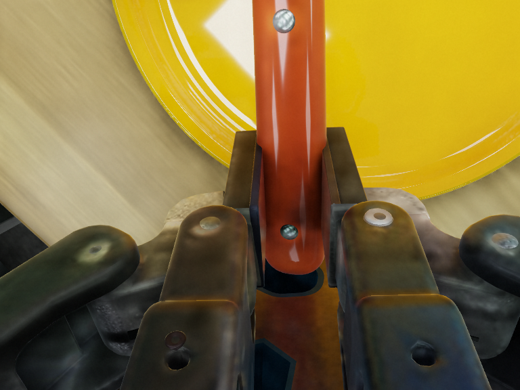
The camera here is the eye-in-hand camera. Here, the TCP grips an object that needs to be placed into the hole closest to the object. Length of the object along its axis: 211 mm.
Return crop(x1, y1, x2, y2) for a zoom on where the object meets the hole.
crop(150, 70, 430, 350)
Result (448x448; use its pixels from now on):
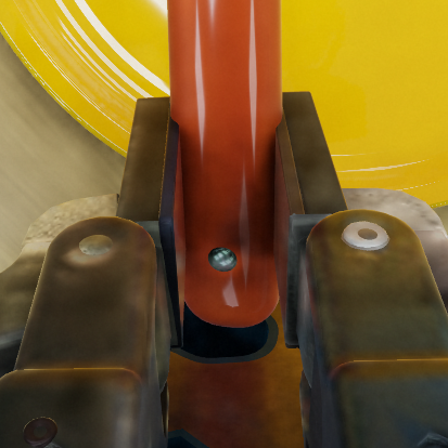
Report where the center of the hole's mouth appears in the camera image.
(212,326)
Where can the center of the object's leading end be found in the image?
(231,319)
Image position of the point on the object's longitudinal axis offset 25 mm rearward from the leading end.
(227,194)
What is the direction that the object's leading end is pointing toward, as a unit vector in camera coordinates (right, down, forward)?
[0.06, 0.88, 0.47]
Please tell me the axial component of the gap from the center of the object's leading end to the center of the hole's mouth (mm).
1.7
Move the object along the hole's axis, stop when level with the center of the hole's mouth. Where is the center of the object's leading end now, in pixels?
(231,327)
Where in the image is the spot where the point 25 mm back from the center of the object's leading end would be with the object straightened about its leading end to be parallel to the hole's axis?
(239,195)
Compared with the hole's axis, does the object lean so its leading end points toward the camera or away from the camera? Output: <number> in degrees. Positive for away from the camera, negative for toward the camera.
0
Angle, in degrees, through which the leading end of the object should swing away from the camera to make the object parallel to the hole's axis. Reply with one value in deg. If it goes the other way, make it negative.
0
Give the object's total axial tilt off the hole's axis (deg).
4
